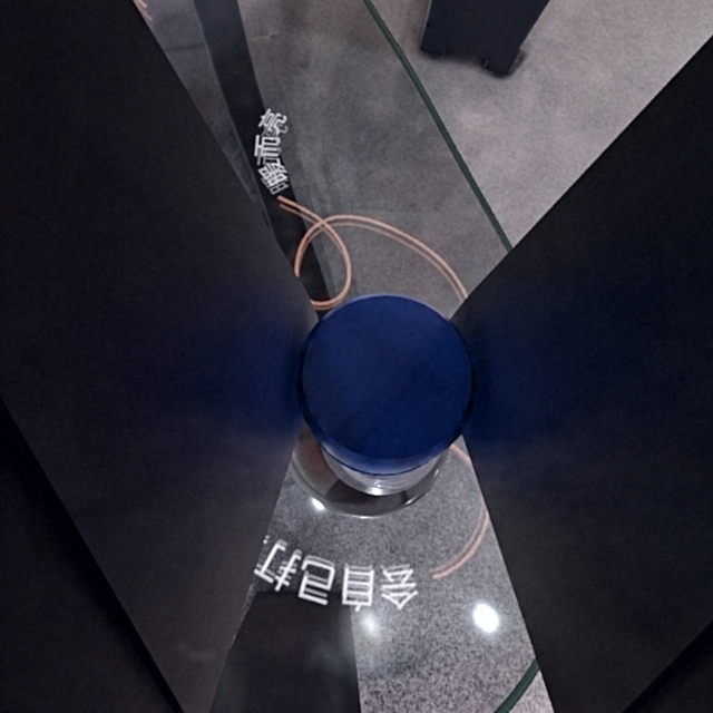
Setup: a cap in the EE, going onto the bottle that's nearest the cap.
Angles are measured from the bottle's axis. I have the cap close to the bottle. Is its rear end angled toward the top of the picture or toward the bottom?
Top
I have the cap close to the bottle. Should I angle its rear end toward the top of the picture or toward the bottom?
Bottom
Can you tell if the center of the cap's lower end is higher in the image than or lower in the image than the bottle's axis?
higher
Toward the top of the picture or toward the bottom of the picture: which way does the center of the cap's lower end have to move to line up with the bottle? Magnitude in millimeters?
down, 6.2 mm
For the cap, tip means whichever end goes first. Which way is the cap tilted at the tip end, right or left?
Right
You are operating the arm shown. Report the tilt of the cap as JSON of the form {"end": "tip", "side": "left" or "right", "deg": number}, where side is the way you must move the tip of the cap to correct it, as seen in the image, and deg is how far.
{"end": "tip", "side": "left", "deg": 4}
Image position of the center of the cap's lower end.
(381, 397)
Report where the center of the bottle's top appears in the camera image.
(390, 428)
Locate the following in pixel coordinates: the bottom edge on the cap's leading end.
(382, 476)
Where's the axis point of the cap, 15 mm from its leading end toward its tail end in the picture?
(385, 379)
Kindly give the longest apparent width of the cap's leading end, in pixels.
152 px
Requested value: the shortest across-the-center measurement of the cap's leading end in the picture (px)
148 px
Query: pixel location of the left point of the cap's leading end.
(305, 398)
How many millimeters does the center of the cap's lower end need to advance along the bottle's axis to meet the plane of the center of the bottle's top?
Unclear when looking along the axis: about 5 to 16 mm. A side view would help.
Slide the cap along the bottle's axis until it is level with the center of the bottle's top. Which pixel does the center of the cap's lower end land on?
(376, 400)
